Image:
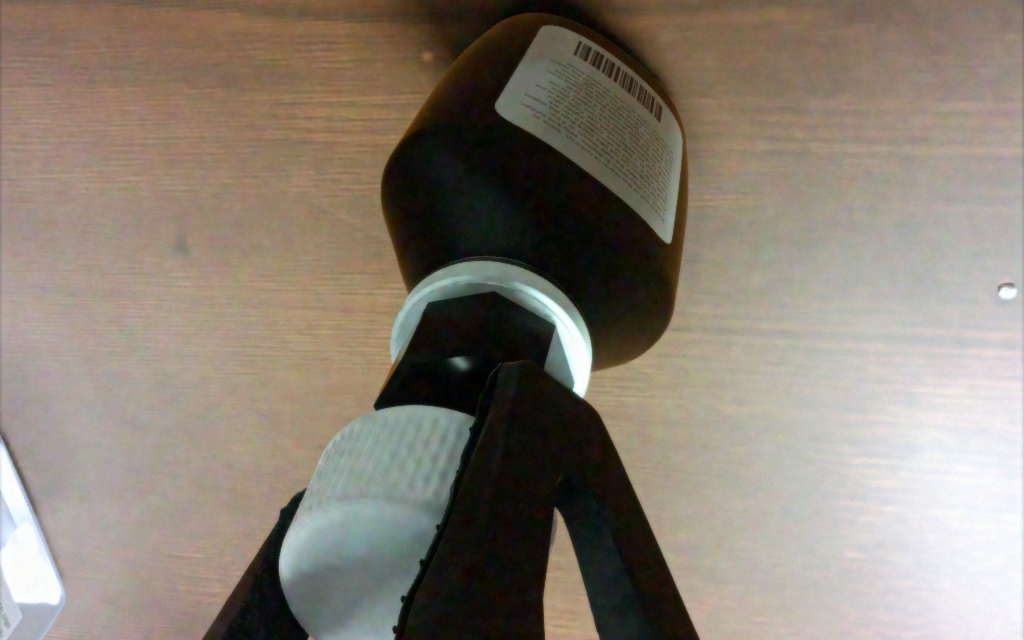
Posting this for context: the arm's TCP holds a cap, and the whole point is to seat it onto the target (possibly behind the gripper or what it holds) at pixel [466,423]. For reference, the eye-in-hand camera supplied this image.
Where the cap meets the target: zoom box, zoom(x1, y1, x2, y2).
zoom(260, 270, 630, 640)
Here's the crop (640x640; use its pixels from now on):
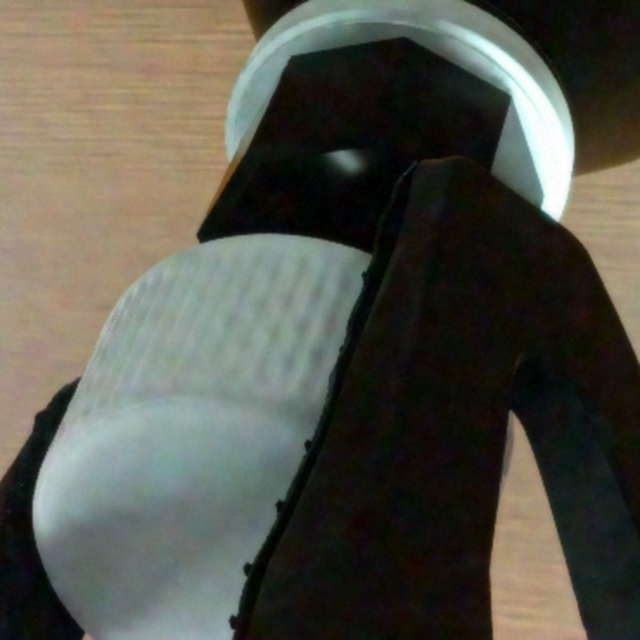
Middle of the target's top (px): (357, 265)
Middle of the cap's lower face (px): (303, 406)
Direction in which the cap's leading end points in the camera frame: [0.17, -0.52, 0.84]
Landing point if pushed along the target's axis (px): (345, 290)
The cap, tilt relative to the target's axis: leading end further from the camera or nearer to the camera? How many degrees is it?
Further, 1°
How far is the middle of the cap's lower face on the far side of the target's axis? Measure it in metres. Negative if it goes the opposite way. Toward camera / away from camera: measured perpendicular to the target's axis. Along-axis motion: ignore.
+0.0028
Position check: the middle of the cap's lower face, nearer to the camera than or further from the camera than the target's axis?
Further
